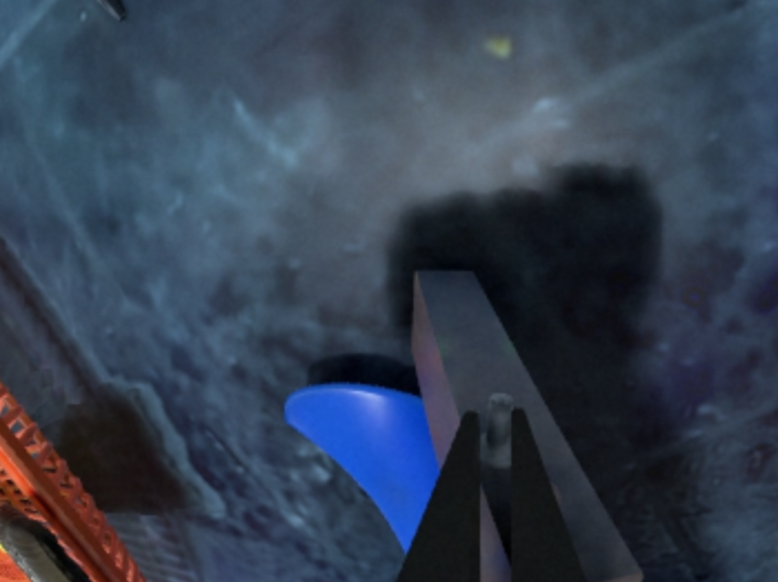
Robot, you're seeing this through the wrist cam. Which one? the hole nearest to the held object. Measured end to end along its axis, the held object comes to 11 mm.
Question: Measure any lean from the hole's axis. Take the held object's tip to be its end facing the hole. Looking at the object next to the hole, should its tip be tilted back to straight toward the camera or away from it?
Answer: Its tip should be tilted back toward the camera.
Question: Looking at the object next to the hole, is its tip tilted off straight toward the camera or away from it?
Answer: Its tip is tilted off away from the camera.
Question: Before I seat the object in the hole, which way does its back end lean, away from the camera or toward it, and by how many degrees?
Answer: Toward the camera, by 5.5 degrees.
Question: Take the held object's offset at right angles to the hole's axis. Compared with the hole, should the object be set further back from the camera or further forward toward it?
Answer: Further forward
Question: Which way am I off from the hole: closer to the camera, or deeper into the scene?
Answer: Deeper into the scene.
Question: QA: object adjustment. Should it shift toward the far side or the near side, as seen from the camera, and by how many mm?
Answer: Near side, 3.8 mm
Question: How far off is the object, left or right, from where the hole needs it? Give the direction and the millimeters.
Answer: 6.2 mm left
